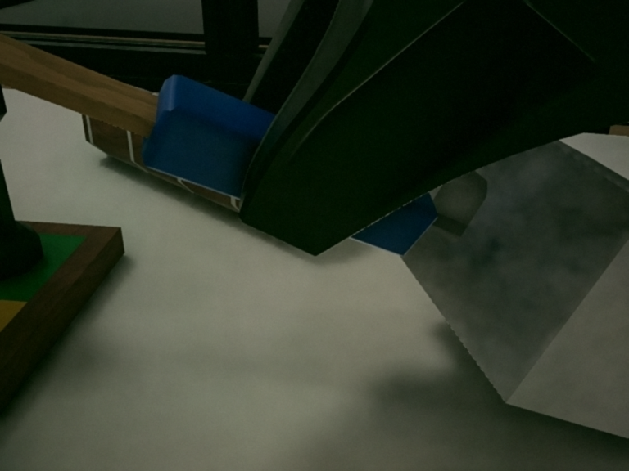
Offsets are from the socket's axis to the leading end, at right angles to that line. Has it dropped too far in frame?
Yes
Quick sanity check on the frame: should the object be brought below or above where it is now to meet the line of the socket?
Above
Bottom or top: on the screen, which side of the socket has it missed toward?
bottom
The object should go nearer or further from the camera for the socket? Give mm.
Nearer, 4 mm.
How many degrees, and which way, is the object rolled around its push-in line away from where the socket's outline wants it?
15.6° clockwise.
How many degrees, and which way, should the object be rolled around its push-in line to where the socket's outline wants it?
15.6° counterclockwise.
